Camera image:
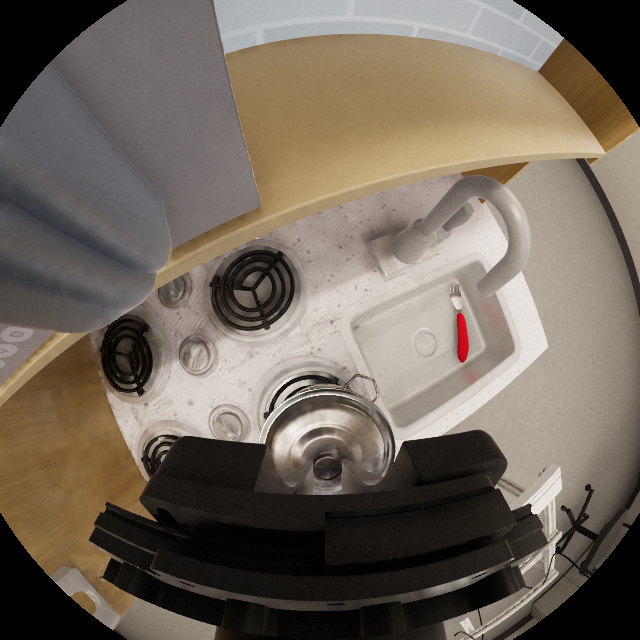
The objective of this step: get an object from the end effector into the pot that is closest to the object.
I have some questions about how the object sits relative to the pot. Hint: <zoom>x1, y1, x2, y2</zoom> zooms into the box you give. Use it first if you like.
<zoom>190, 280, 430, 520</zoom>
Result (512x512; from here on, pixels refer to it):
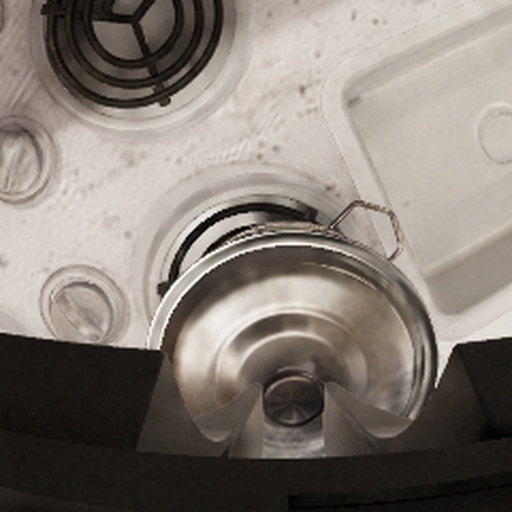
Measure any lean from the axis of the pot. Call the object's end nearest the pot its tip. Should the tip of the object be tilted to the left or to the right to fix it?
The tip should be tilted to the left.
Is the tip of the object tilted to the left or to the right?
The tip is tilted to the right.
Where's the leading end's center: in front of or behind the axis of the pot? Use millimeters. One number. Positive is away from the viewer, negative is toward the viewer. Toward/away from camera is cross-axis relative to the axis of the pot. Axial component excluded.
-16
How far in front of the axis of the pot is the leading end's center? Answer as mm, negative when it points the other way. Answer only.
16
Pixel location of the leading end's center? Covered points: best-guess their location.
[292, 371]
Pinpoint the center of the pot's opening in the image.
[287, 321]
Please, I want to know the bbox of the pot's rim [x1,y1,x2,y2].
[188, 225, 385, 408]
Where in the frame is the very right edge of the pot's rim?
[383, 298]
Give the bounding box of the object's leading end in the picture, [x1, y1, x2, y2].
[146, 229, 438, 488]
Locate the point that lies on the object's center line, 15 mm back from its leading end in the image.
[292, 391]
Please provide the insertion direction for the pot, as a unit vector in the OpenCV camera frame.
[-0.06, 0.12, 0.99]
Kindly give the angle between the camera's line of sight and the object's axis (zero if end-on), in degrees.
23.2
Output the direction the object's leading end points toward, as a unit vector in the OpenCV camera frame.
[0.02, 0.12, 0.99]
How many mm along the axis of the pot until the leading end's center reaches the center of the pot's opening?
Hard to tell at this size: about 88 to 116 mm. A closer look would help.
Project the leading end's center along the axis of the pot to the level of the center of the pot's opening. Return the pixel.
[275, 293]
